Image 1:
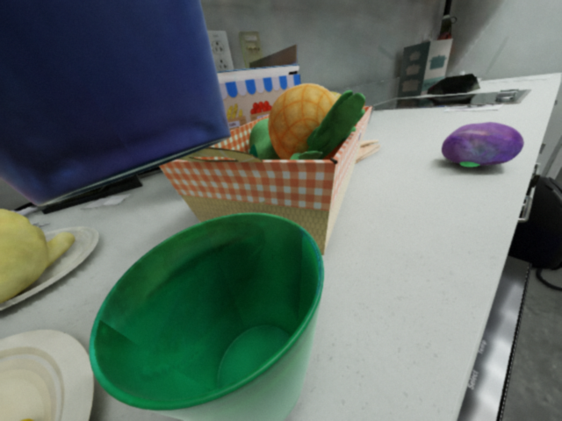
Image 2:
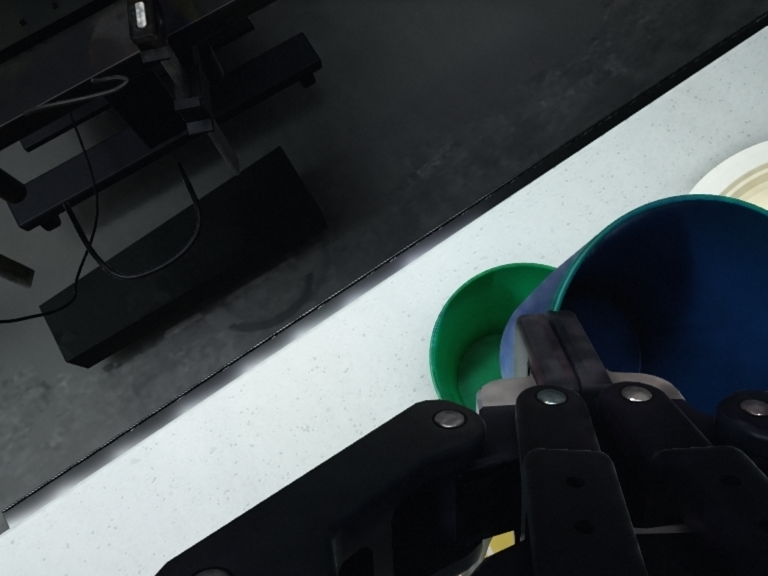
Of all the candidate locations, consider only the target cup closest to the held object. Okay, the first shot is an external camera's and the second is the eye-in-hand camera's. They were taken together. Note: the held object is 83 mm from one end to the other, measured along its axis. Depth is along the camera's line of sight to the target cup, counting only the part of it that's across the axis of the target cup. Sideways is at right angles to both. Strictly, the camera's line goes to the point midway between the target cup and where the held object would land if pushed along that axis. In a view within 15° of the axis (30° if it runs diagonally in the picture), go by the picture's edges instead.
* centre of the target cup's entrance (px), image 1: [216, 267]
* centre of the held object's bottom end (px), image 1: [152, 166]
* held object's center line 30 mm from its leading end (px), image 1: [84, 52]
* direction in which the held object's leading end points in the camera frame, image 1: [0.33, 0.87, 0.36]
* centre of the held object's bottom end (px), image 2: [571, 357]
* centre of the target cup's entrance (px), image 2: [527, 357]
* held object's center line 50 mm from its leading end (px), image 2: [641, 360]
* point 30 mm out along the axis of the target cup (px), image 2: [540, 344]
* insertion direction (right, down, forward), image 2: [0.04, 0.24, 0.97]
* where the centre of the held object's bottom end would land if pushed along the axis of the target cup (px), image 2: [550, 372]
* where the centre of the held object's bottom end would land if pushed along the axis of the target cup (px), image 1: [197, 261]
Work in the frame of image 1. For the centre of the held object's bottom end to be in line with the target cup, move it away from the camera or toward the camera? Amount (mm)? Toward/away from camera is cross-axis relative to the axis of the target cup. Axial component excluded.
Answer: toward, 9 mm
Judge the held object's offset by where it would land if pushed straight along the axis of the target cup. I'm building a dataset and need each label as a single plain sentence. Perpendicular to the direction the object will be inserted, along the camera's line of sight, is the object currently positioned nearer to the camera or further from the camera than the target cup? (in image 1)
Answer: It is positioned further from the camera.
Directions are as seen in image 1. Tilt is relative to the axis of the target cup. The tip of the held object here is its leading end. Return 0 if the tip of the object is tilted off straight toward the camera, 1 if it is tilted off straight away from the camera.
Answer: 0
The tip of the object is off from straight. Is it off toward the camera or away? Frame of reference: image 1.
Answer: toward
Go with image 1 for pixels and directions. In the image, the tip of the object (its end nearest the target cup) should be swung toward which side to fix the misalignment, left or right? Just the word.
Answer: left
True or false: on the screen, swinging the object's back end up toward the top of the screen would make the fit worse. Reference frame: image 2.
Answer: False
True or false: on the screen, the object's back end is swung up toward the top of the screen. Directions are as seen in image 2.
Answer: False
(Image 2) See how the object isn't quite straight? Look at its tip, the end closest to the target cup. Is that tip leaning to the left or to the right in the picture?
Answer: Left
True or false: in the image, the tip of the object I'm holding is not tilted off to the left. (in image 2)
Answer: False
